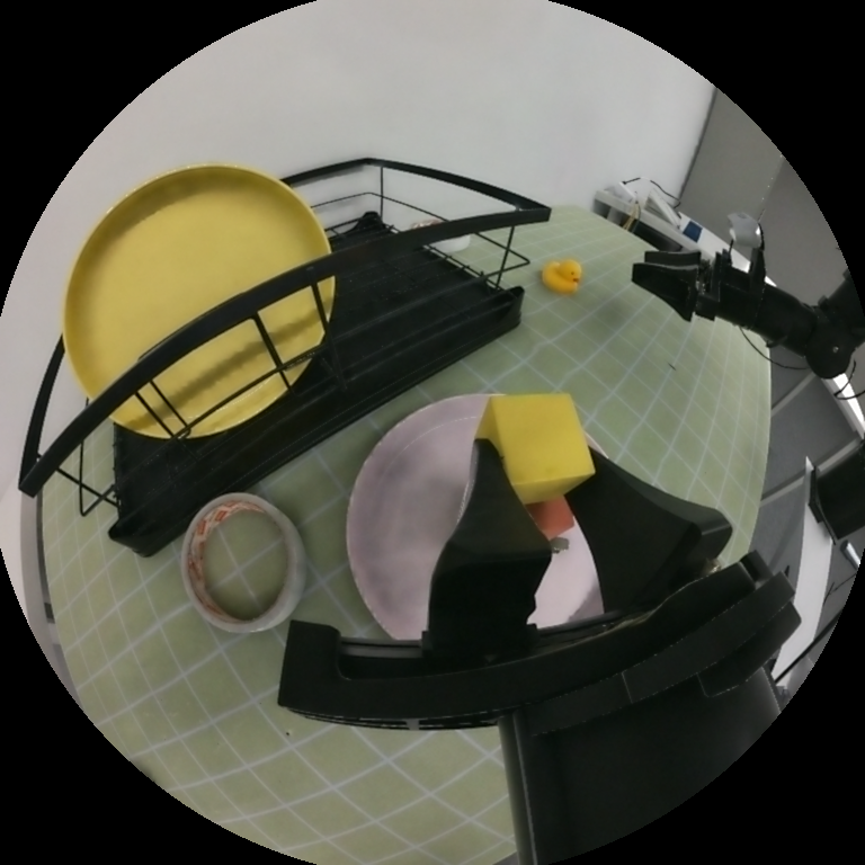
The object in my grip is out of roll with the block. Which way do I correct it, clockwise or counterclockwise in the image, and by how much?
Clockwise, by 5°.
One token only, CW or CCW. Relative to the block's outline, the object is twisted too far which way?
CCW
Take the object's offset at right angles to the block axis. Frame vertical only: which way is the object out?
Toward the top
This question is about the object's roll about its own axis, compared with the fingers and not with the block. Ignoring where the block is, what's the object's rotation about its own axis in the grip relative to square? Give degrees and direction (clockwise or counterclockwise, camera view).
6° counterclockwise
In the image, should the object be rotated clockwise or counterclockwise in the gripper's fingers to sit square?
clockwise
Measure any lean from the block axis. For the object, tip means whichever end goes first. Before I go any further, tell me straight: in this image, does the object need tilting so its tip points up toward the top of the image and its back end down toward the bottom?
No
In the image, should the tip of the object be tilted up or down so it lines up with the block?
down
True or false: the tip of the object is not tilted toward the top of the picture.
False
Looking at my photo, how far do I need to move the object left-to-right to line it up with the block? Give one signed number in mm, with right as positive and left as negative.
+9.9 mm
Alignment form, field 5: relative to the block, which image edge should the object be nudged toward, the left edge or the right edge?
Right edge
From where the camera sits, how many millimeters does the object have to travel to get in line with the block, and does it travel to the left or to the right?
9.9 mm, to the right
